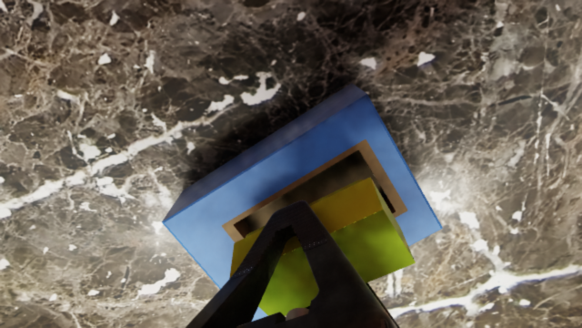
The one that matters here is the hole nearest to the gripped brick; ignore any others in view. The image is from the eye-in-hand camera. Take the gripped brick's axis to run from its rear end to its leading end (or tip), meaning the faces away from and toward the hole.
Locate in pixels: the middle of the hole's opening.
(314, 218)

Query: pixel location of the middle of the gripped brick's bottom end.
(315, 227)

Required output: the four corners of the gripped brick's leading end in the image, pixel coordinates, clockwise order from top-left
(242, 235), (364, 176), (390, 218), (275, 270)

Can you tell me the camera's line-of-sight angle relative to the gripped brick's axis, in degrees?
44

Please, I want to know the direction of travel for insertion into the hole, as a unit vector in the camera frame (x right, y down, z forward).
[-0.01, -0.34, 0.94]

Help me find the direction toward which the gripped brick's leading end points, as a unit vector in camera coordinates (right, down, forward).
[-0.04, -0.55, 0.84]

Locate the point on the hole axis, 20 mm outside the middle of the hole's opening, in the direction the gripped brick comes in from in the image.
(317, 241)

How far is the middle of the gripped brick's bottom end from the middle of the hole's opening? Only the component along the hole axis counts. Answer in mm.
14.1 mm

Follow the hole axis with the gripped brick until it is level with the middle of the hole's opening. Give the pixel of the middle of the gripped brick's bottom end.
(313, 212)

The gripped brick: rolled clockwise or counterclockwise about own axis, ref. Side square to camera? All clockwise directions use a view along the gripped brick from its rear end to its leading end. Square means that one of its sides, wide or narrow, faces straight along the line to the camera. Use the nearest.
Counterclockwise

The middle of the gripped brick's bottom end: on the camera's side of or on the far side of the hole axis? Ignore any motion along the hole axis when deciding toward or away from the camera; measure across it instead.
Camera's side

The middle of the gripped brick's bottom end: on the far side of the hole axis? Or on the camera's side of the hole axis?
Camera's side

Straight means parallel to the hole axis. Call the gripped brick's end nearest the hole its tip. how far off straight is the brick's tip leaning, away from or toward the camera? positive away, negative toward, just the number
-14°

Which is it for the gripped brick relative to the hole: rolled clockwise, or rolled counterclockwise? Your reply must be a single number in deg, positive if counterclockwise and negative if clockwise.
-1
